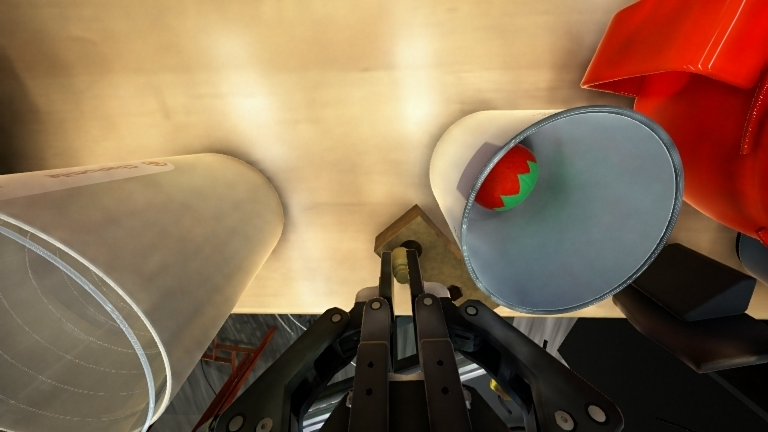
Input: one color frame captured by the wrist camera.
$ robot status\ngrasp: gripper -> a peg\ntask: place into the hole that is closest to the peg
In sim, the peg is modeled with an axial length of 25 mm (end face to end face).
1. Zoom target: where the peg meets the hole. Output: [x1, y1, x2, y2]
[340, 210, 440, 310]
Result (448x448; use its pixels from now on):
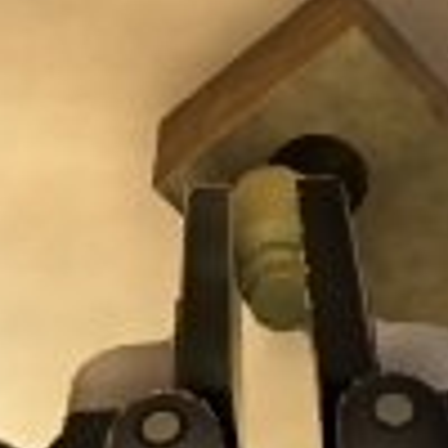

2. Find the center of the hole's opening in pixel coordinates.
(316, 181)

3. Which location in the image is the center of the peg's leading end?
(273, 205)

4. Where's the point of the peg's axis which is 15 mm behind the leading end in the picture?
(276, 259)

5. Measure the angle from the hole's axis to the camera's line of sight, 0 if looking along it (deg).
30

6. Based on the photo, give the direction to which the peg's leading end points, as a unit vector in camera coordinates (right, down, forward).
[0.03, -0.34, 0.94]

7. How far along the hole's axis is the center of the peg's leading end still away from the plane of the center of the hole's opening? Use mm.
2.2 mm

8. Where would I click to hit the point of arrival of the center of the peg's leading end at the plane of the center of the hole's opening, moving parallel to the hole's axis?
(273, 197)

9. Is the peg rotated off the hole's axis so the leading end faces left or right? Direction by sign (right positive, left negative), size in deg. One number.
0

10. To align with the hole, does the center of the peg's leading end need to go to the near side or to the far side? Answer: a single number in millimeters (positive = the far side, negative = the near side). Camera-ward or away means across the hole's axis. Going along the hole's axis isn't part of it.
-2.1
